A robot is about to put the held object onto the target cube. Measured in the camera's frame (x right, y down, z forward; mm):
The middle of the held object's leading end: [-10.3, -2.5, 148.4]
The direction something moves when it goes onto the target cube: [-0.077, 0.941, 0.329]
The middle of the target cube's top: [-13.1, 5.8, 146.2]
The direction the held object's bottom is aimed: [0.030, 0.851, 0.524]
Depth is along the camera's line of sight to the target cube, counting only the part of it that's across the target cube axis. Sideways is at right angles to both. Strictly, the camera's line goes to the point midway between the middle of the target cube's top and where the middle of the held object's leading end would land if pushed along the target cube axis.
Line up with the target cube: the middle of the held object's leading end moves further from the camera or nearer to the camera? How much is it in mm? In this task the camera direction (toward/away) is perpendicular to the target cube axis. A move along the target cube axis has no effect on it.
Nearer, 4.7 mm

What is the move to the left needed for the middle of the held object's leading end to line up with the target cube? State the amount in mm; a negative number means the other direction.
+2.6

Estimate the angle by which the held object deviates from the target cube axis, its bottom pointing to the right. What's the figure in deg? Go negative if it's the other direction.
+6.7

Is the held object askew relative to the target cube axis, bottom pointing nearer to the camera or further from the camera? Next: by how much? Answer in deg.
Further, 12.1°
